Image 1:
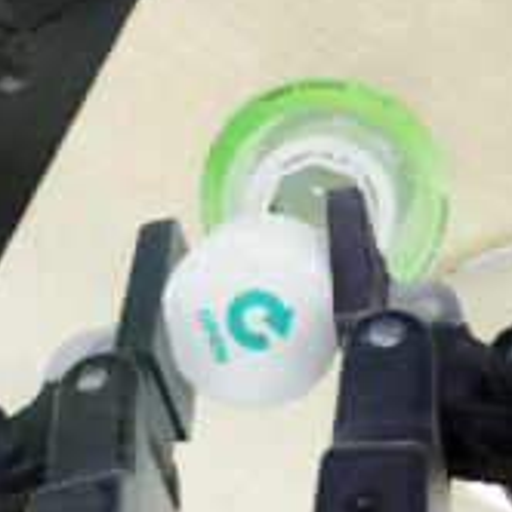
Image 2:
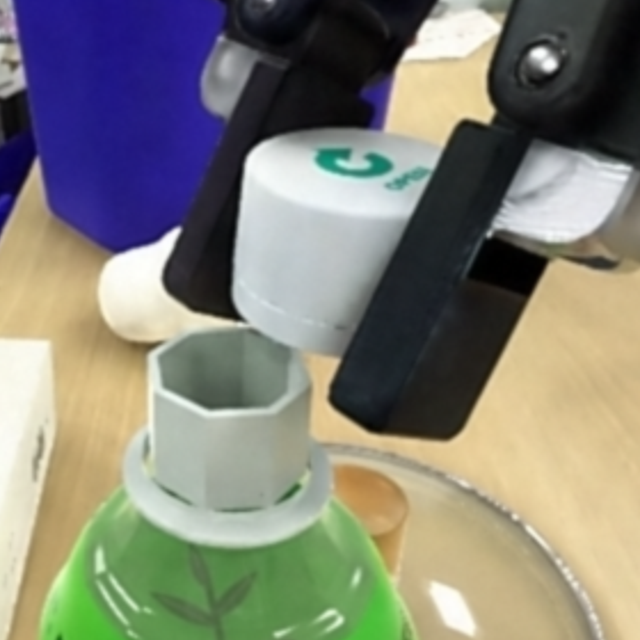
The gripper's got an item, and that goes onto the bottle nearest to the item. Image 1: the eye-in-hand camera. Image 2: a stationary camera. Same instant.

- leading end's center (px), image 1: (265, 293)
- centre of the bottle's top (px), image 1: (315, 219)
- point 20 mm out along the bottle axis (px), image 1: (311, 228)
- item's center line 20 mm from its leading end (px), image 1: (250, 320)
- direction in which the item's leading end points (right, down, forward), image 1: [0.15, -0.14, 0.98]
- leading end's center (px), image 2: (340, 302)
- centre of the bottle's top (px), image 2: (227, 367)
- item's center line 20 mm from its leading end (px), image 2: (359, 168)
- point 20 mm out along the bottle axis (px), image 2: (229, 247)
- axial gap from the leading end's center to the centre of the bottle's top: 12.1 mm
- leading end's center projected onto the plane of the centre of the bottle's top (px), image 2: (335, 375)
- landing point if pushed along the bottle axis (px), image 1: (271, 283)

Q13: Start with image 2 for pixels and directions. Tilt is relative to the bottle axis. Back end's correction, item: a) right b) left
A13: b

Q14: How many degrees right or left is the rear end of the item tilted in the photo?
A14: 3° right.

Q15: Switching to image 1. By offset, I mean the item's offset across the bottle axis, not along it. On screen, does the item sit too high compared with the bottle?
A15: No
